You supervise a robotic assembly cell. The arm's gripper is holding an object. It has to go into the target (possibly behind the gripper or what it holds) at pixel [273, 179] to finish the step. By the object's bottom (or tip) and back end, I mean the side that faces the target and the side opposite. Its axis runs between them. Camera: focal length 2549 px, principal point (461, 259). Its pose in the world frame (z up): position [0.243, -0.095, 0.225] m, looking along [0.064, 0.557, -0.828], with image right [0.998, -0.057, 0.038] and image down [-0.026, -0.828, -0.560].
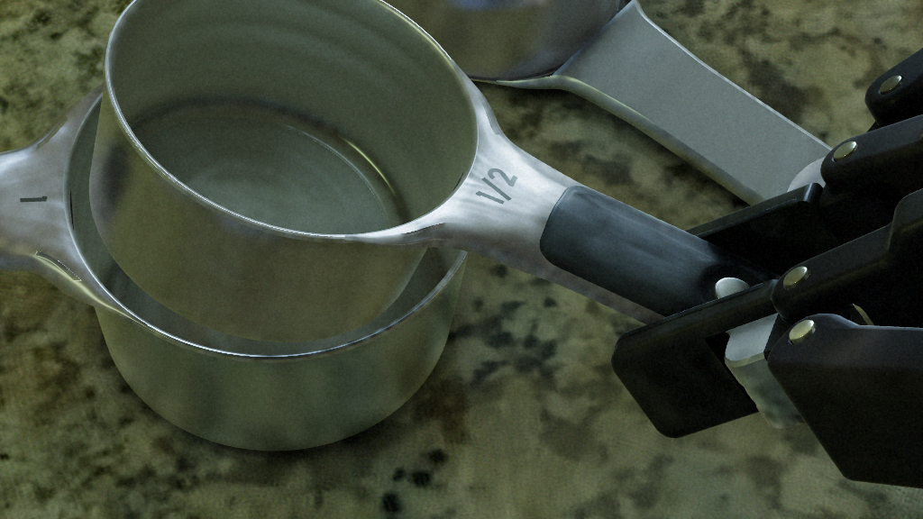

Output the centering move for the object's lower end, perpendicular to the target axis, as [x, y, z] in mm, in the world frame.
[3.9, 18.0, 0.0]
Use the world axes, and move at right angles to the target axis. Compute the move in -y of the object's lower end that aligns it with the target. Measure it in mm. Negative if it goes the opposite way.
-18
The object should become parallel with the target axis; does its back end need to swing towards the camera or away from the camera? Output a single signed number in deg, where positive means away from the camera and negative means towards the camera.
-8
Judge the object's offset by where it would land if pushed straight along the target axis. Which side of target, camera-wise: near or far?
Near.
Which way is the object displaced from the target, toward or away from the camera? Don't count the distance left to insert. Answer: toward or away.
toward
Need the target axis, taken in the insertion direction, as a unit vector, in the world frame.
[0.00, 0.00, -1.00]
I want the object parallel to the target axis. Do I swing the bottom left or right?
right
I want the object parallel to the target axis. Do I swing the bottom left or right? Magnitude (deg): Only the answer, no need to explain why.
right, 15 deg
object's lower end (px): (253, 219)
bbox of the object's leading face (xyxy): [88, 101, 411, 346]
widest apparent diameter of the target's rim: 409 px
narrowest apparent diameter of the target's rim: 330 px
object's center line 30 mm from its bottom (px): (290, 112)
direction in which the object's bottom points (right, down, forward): [-0.29, 0.66, 0.69]
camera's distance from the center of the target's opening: 52.3 cm
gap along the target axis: 12 mm
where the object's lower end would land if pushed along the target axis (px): (254, 253)
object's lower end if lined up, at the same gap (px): (271, 145)
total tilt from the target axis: 17 deg
